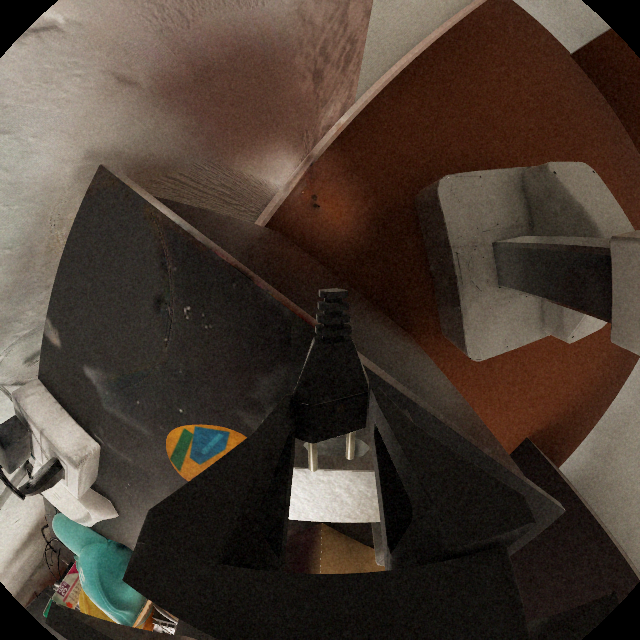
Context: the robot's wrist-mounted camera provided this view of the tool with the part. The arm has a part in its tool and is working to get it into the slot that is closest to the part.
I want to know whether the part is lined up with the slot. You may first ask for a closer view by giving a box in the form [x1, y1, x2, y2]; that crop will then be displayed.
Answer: [140, 170, 510, 540]
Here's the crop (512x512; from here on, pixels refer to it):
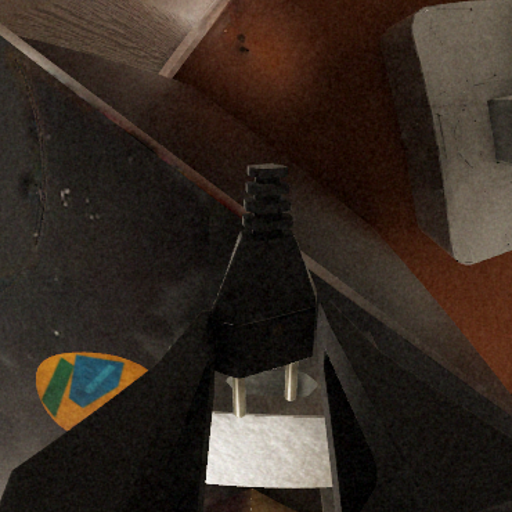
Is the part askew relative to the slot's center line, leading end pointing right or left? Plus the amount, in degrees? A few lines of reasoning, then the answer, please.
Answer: Leading end at (265, 408)
50 mm back along its center line: (267, 273)
If it were straight, that would be at (279, 275)
The difference has a component of 12.2 px left
At about 3.58 px/mm, that's 12.2 / 3.58 = 3.4 mm
Its tail end leans asin(3.4 / 50) = 4° that way, so its leading end points right
Final answer: right, 4 degrees
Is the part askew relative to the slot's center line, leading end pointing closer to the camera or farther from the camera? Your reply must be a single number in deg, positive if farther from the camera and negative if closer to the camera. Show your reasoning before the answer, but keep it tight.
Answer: If it were straight, the part would be seen about 47° from end-on
It's seen about 48° from end-on
Its tail end leans 48 - 47 = 1° farther from the camera, so its leading end points closer to the camera
Final answer: -1
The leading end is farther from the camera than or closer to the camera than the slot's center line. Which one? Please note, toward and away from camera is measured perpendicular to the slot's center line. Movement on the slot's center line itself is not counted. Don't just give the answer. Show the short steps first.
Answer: Leading end at (265, 408), slot at (272, 383)
Gap along the axis ≈ 3.4 mm
Pushed straight in, it lands at (264, 415)
Its miss has a component of 32.5 px closer to the camera
Scale that way ≈ 1.79 px/mm
Offset = 32.5 / 1.79 = 18.2 mm
Final answer: closer
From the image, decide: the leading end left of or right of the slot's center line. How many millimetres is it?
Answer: left, 1.4 mm
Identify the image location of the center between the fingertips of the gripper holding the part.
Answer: (265, 321)
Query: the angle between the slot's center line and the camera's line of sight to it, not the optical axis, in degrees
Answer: 50 degrees
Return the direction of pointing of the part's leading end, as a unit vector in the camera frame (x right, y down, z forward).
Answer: [0.01, 0.97, 0.22]
